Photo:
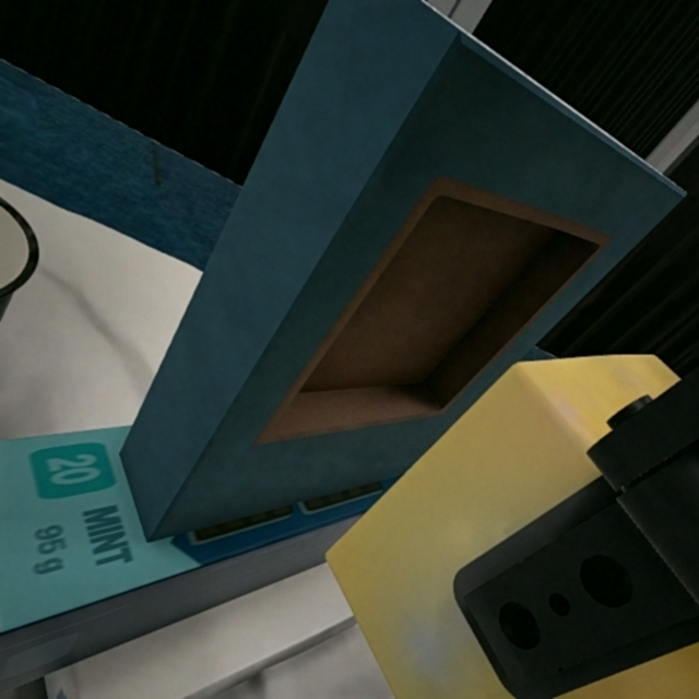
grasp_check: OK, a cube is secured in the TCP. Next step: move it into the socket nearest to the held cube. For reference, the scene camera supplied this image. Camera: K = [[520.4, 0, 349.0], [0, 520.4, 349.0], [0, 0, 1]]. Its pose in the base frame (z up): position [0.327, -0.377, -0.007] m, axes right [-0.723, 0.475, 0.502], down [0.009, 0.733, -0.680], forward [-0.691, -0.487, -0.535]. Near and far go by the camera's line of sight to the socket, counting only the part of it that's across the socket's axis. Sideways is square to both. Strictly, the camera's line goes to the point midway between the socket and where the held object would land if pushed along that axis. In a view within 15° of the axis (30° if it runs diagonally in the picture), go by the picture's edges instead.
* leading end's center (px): (494, 448)
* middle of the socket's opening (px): (441, 336)
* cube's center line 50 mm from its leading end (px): (645, 651)
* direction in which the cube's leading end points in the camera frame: [-0.47, -0.73, 0.49]
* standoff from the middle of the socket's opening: 31.4 mm
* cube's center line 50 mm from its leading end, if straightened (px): (644, 651)
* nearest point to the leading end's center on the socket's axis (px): (514, 430)
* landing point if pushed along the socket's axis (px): (425, 355)

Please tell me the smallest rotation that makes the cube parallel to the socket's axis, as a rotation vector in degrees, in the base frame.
[0, 0, 0]

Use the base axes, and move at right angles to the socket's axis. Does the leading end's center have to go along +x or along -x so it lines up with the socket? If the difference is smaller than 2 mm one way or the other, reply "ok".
ok

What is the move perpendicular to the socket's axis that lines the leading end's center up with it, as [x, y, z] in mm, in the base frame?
[0.2, 0.0, 7.6]

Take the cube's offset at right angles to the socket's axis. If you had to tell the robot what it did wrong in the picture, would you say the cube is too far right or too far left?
I'd say it's too far left.

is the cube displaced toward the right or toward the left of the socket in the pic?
toward the left

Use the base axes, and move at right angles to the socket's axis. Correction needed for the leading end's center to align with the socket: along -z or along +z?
+z

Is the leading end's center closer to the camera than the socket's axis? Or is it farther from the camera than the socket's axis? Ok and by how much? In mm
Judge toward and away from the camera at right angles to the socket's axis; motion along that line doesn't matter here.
farther, 3.8 mm

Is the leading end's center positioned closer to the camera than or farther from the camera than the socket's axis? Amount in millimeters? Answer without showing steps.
farther, 3.8 mm
